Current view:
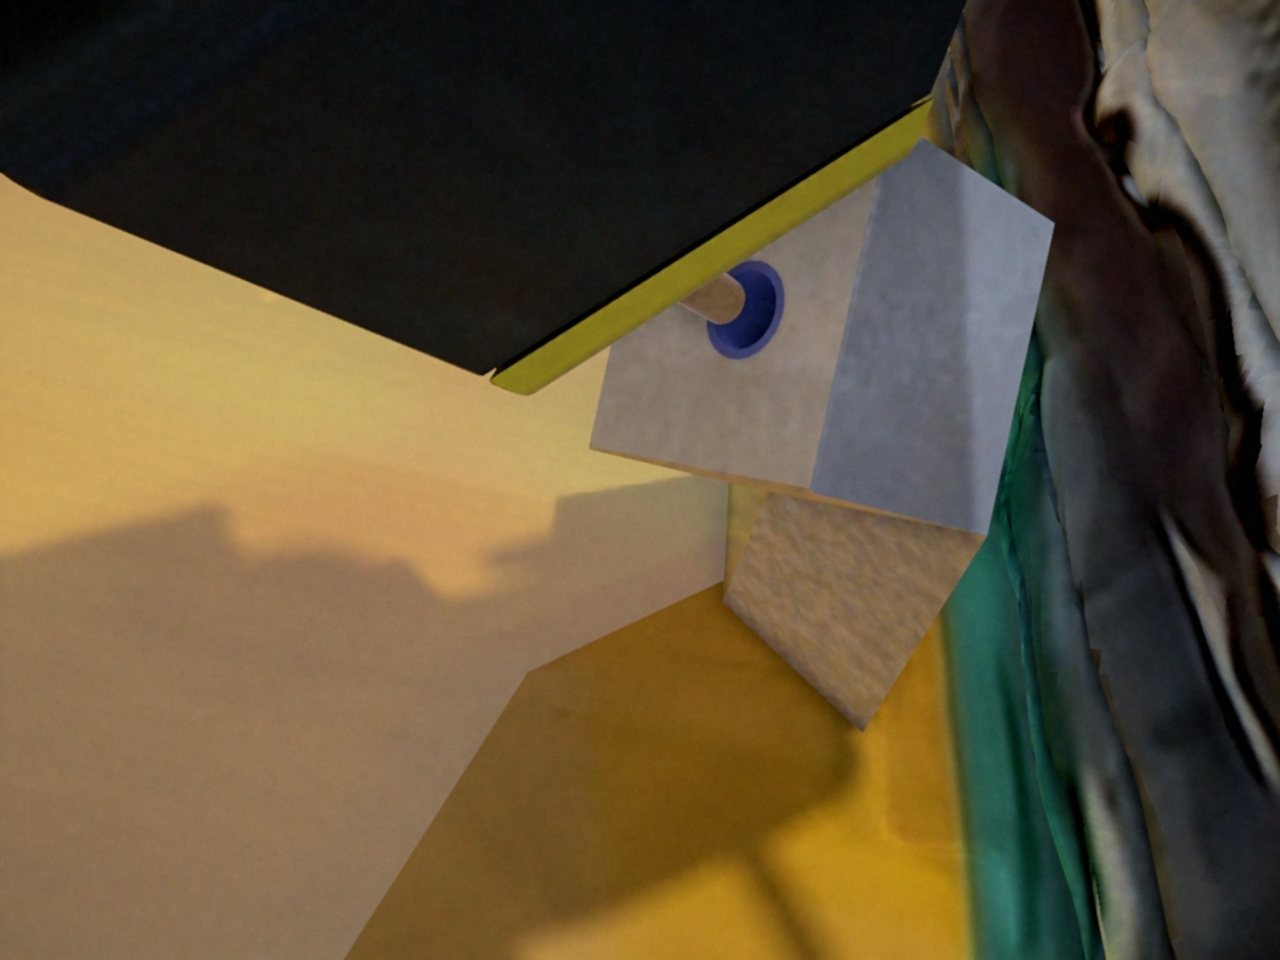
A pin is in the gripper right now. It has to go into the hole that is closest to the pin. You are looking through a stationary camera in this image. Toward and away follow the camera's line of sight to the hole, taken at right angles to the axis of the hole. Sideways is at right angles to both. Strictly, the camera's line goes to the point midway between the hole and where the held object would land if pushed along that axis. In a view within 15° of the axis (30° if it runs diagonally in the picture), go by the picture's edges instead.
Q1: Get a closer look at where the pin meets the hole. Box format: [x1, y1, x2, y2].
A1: [630, 220, 800, 390]
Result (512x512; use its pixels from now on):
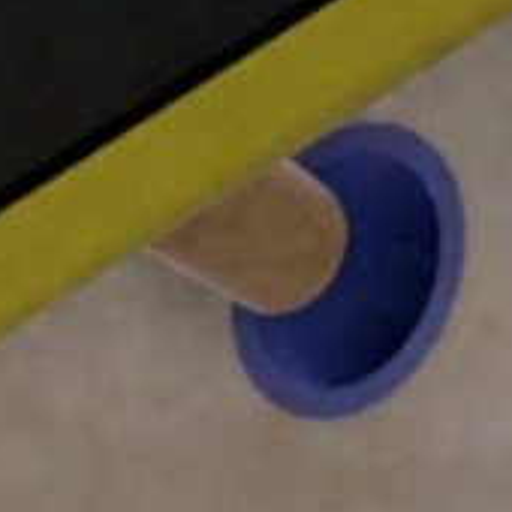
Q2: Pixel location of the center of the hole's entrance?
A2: (344, 270)
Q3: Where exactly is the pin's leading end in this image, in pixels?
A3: (290, 250)
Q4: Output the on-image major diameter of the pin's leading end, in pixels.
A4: 145
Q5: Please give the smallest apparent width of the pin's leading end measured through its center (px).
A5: 119
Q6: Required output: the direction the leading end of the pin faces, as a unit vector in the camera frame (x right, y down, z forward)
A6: [0.52, 0.17, 0.84]
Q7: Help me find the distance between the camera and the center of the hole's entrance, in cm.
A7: 14.8 cm
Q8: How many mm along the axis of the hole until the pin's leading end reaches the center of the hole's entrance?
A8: 3.4 mm
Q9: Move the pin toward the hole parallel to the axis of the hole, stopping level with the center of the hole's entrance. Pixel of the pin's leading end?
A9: (345, 272)
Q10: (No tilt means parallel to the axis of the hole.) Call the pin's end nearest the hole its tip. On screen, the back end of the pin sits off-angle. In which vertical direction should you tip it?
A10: Down
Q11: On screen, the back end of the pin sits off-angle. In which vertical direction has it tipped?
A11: Up
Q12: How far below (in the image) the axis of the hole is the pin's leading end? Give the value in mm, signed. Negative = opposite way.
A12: 0.0
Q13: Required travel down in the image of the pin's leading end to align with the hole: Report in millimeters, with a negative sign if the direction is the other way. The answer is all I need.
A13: 0.0
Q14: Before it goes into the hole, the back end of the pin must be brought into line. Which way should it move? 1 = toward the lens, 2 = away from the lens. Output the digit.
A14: 2
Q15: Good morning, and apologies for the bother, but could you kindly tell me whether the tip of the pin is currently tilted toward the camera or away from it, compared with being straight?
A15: Away
